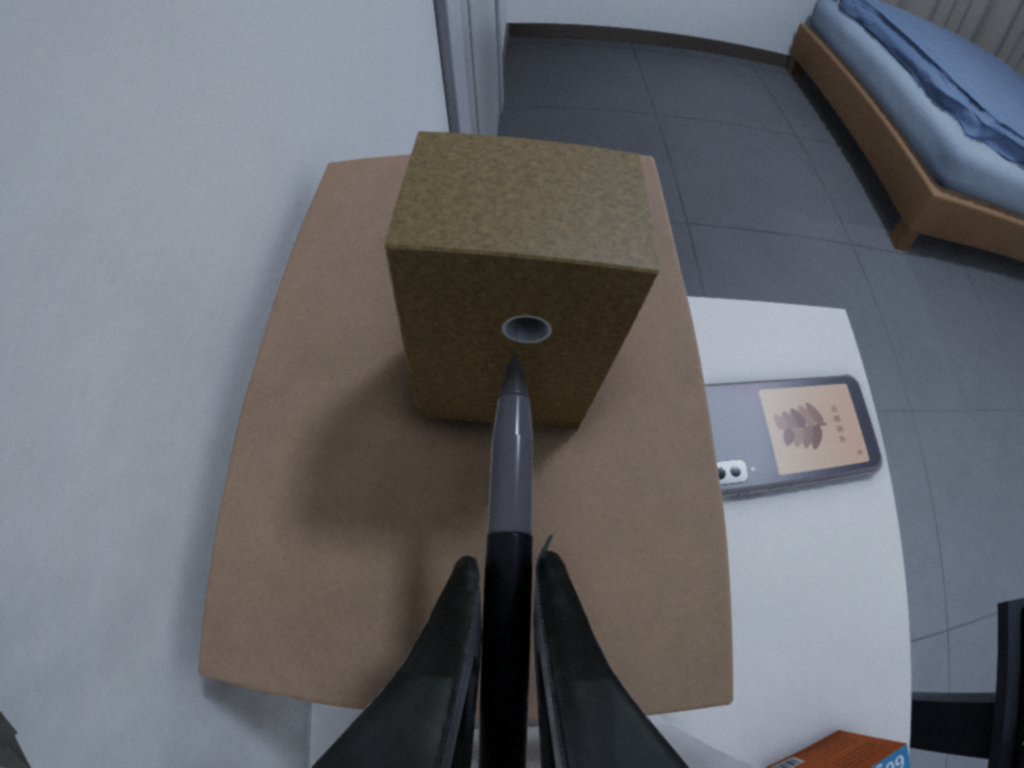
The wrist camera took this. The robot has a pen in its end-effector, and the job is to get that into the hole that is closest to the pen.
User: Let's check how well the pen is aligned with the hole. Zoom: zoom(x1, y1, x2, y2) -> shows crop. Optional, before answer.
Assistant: zoom(420, 270, 620, 470)
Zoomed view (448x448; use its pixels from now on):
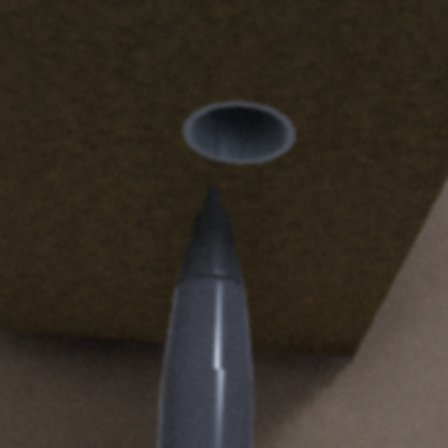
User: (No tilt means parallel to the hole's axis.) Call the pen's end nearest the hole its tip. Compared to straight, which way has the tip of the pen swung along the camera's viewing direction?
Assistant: Toward the camera
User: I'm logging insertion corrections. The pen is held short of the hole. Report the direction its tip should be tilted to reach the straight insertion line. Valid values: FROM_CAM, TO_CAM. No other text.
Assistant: FROM_CAM
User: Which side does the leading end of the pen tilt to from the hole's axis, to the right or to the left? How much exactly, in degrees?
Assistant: 1° left
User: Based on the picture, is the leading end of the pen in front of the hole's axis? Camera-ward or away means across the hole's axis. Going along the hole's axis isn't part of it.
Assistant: No
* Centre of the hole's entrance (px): [239, 133]
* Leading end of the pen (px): [213, 186]
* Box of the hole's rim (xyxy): [190, 106, 287, 159]
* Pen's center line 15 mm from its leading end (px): [209, 317]
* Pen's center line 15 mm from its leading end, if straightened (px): [206, 314]
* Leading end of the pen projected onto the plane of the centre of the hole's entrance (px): [215, 152]
